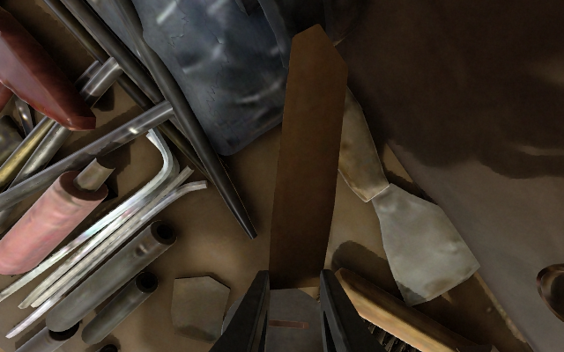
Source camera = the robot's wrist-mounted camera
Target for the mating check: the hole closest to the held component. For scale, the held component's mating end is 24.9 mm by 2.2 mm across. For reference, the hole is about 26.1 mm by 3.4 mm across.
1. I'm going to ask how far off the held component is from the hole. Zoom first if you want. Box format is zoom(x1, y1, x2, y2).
zoom(160, 40, 460, 340)
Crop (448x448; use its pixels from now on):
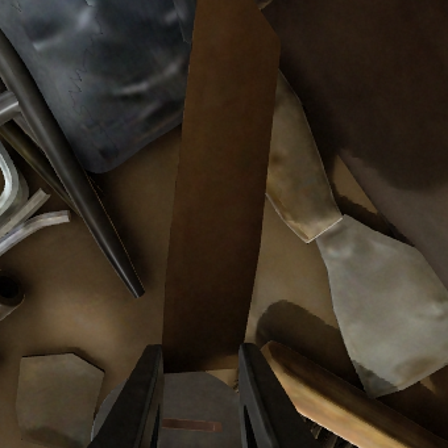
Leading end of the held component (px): (199, 370)
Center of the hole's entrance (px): (175, 424)
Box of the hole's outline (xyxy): [137, 416, 214, 431]
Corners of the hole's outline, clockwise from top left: (138, 416), (213, 422), (214, 431), (137, 425)
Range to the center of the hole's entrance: 13.0 cm
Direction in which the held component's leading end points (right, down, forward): [-0.04, 0.88, 0.47]
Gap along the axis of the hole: 24.5 mm
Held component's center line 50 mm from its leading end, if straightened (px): (213, 217)
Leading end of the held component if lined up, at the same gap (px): (180, 362)
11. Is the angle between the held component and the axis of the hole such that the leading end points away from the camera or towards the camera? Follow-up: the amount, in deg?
Away, 15.1 degrees
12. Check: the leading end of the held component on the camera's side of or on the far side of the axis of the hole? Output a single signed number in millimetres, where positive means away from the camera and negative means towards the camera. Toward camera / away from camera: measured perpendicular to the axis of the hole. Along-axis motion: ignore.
-2.6
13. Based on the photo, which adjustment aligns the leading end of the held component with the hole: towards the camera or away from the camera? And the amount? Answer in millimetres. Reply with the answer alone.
Away, 2.6 mm
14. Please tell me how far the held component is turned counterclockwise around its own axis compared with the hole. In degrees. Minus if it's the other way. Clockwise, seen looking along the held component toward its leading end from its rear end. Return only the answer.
6.4
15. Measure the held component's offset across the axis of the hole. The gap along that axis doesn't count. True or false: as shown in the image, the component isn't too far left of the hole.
True
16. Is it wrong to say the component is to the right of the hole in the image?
No
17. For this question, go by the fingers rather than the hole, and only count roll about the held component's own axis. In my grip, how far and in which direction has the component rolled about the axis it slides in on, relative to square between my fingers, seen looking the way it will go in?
5.7° counterclockwise
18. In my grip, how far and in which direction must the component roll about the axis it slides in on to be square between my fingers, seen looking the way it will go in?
5.7° clockwise
